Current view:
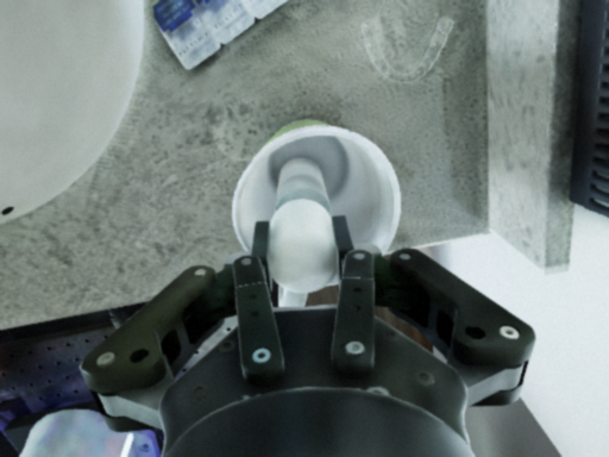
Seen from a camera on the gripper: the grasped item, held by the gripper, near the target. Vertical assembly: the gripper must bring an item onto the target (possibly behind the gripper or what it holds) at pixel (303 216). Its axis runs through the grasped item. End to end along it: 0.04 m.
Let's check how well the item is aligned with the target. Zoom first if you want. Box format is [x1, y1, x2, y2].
[230, 180, 360, 310]
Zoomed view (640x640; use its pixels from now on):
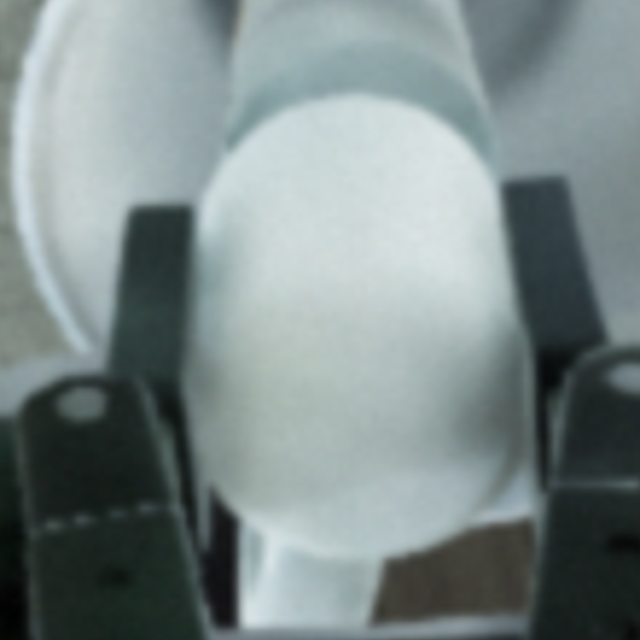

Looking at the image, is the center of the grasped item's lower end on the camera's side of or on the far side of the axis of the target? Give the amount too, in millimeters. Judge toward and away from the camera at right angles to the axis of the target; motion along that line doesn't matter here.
camera's side, 1 mm

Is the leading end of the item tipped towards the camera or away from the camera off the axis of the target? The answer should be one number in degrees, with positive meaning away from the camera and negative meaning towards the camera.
-3.3

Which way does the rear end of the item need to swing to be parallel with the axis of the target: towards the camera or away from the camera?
towards
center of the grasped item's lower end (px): (350, 235)
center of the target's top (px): (363, 180)
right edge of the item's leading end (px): (500, 222)
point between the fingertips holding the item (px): (354, 270)
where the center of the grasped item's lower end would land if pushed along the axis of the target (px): (345, 178)
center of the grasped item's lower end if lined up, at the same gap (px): (368, 237)
